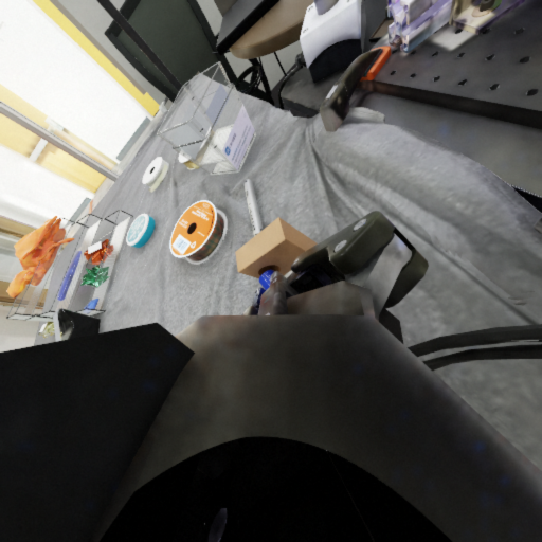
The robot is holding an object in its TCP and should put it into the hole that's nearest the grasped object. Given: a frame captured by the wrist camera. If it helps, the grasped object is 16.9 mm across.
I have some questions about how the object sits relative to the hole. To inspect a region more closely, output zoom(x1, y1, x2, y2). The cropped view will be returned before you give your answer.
zoom(210, 240, 320, 350)
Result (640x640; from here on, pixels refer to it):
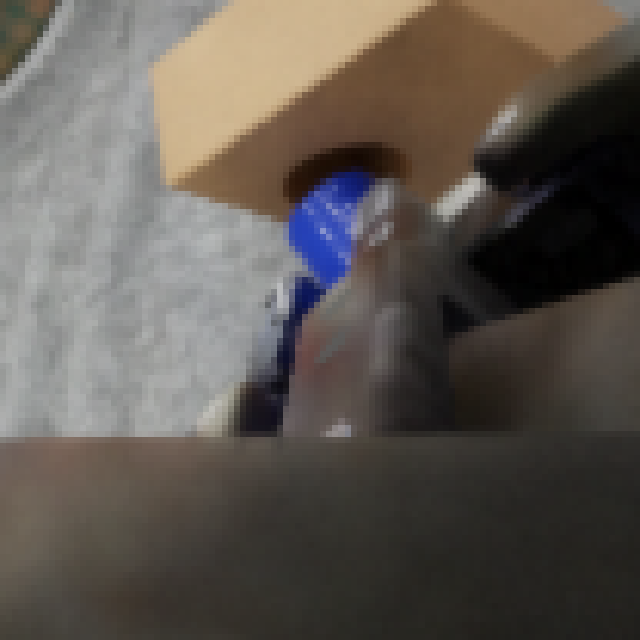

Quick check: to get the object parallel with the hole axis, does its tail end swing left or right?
Left

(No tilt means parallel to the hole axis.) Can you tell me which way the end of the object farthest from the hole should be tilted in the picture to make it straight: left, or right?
Left

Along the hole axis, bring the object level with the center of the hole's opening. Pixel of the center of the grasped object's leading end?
(325, 180)

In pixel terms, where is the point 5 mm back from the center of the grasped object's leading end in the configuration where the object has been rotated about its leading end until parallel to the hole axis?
(337, 238)

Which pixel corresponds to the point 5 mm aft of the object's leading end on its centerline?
(349, 232)

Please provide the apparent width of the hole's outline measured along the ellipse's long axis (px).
131 px

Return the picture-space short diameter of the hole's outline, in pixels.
63 px

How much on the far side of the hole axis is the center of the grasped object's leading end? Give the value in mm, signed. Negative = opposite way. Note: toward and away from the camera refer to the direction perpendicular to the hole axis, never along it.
-1

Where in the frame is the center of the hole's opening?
(348, 179)

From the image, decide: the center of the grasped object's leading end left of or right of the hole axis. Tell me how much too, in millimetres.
Left, 4 mm

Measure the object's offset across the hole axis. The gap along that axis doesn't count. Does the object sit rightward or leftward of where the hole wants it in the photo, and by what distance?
Leftward, 4 mm

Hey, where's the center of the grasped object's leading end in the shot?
(331, 210)

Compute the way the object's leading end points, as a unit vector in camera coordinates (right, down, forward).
[-0.56, -0.66, 0.50]

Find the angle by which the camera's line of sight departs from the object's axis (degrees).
61 degrees

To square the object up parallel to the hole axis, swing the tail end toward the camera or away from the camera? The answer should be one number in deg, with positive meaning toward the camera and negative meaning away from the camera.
-5
